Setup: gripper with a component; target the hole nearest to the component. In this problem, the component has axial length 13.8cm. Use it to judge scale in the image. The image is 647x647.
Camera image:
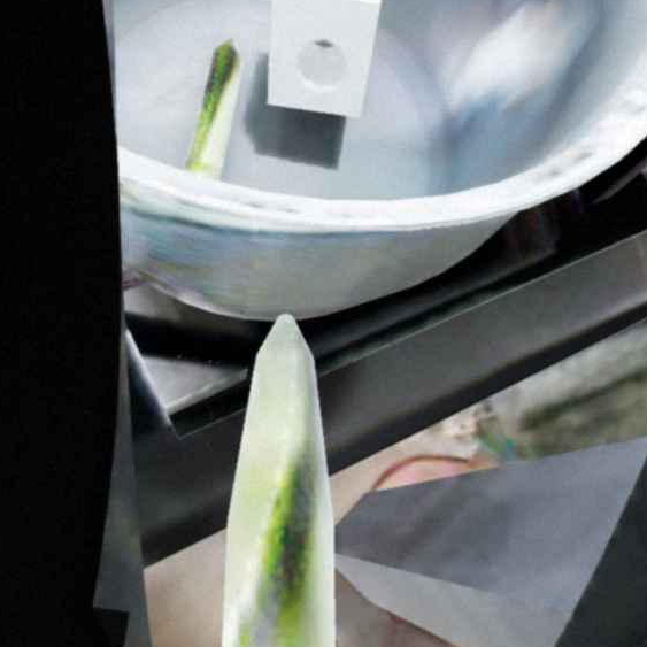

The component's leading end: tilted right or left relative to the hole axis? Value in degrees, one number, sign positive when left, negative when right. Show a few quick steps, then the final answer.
Leading end at x=286, y=319
50 mm back along its center line: x=279, y=503
If it were straight, that would be at x=263, y=505
The difference has a component of 15.4 px right
At about 5.0 px/mm, that's 15.4 / 5.0 = 3.1 mm
Its tail end leans asin(3.1 / 50) = 4° that way, so its leading end points left
So: +4
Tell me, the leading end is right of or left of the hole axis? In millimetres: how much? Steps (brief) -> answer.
Leading end at x=286, y=319, hole at x=321, y=67
Gap along the axis ≈ 119.5 mm
Pushed straight in, it lands at x=315, y=76
Its miss has a component of 4.8 px left
Scale that way ≈ 2.75 px/mm
Offset = 4.8 / 2.75 = 1.7 mm
So: Left, 1.7 mm
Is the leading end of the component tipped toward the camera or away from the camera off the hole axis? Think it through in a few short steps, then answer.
Leading end at x=286, y=319
50 mm back along its center line: x=279, y=503
If it were straight, that would be at x=263, y=505
The difference has a component of 2.8 px toward the camera
At about 1.96 px/mm, that's 2.8 / 1.96 = 1.4 mm
Its tail end leans asin(1.4 / 50) = 2° that way, so its leading end points away from the camera
So: Away
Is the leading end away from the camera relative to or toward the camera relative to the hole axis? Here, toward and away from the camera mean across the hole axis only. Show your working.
Leading end at x=286, y=319, hole at x=321, y=67
Gap along the axis ≈ 119.5 mm
Pushed straight in, it lands at x=315, y=76
Its miss has a component of 9.7 px away from the camera
Scale that way ≈ 2.91 px/mm
Offset = 9.7 / 2.91 = 3.3 mm
So: Away
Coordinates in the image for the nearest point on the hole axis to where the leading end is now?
x=294, y=311
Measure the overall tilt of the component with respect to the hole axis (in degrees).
4°
